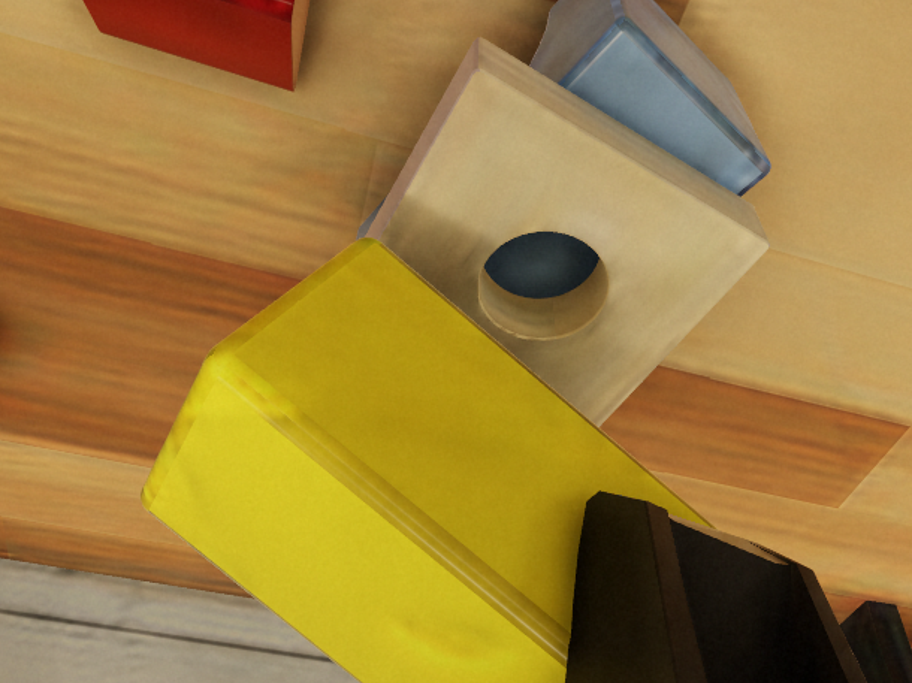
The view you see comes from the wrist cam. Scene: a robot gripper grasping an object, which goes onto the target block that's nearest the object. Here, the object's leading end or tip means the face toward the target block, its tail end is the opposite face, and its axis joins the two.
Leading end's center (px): (510, 460)
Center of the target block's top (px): (540, 290)
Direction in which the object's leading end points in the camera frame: [0.39, -0.54, 0.75]
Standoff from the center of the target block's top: 19.9 mm
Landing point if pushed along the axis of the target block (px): (508, 359)
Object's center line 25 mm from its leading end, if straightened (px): (513, 635)
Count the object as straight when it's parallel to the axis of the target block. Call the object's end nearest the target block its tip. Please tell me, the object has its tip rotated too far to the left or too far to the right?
Too far to the right.
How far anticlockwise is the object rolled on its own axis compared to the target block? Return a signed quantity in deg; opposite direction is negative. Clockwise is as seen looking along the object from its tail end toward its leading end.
-1
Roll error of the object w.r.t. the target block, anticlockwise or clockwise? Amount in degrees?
Clockwise, 1°
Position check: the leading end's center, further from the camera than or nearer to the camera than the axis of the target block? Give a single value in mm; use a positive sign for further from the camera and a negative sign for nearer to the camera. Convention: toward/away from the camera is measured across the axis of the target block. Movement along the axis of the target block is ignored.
11.7
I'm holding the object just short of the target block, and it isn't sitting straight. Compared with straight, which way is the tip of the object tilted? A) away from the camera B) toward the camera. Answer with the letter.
A
